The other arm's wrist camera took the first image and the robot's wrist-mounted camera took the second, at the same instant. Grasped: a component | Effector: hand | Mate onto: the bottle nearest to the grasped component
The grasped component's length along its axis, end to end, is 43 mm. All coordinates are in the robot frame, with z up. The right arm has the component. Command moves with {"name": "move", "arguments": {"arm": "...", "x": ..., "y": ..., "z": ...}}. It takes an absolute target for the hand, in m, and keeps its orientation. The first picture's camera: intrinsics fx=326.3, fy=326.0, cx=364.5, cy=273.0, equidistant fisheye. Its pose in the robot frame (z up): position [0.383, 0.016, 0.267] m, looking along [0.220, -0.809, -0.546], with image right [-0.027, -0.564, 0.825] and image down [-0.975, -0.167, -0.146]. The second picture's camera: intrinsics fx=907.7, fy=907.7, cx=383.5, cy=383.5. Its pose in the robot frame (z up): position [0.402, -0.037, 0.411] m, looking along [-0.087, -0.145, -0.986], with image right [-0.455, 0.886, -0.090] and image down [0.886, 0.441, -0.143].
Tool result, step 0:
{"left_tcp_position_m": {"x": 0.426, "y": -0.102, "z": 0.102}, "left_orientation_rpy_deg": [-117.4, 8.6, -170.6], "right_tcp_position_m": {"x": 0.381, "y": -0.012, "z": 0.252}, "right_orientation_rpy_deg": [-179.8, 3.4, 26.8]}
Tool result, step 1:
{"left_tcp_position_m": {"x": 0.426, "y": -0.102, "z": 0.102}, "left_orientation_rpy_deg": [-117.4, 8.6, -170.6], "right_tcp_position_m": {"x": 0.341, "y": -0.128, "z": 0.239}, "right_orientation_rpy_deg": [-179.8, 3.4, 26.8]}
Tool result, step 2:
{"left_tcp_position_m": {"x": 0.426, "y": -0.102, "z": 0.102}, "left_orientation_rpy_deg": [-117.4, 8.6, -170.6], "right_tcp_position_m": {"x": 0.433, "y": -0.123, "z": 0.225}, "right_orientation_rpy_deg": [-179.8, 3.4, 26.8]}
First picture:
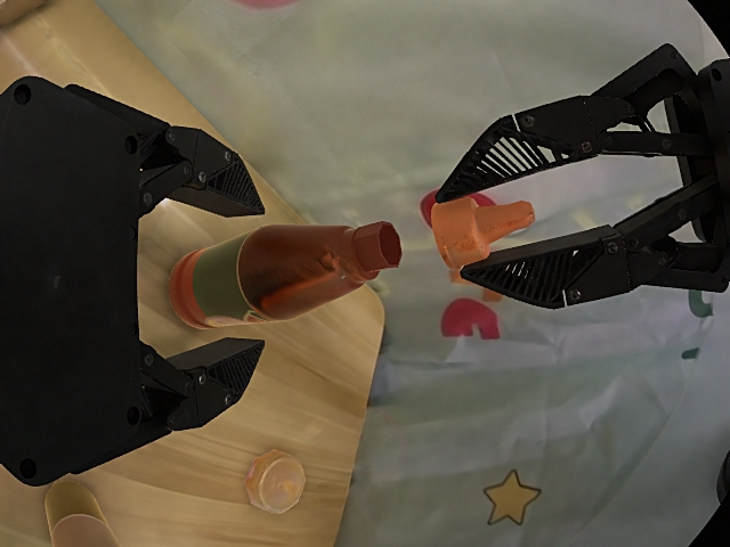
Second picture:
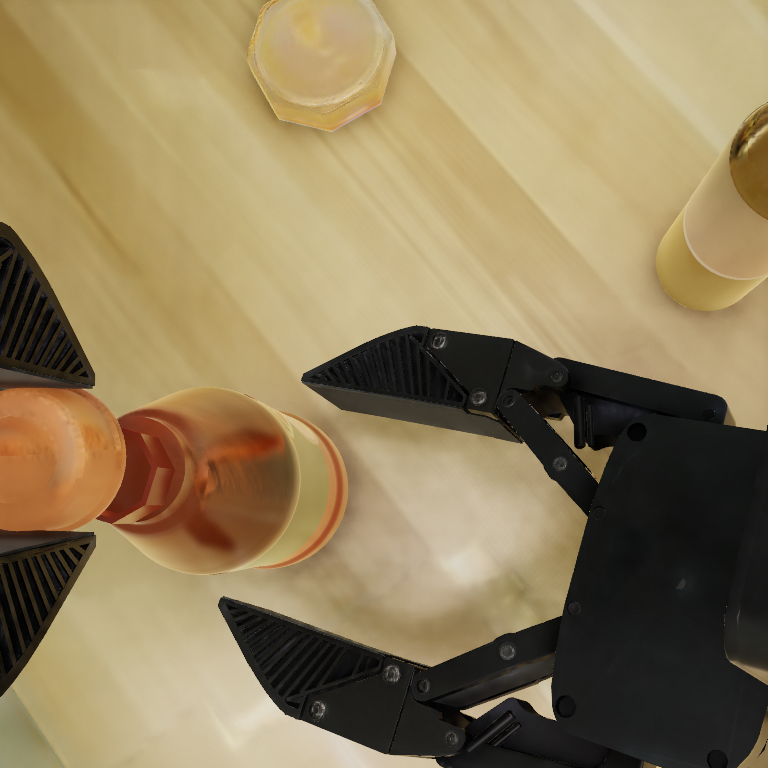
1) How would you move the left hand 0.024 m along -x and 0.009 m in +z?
{"name": "move", "arguments": {"arm": "left", "x": 0.402, "y": -0.102, "z": 0.111}}

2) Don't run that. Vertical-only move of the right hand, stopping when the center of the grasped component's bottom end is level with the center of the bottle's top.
{"name": "move", "arguments": {"arm": "right", "x": 0.433, "y": -0.123, "z": 0.196}}

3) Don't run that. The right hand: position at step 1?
{"x": 0.341, "y": -0.128, "z": 0.239}

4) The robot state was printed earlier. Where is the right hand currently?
{"x": 0.433, "y": -0.123, "z": 0.225}
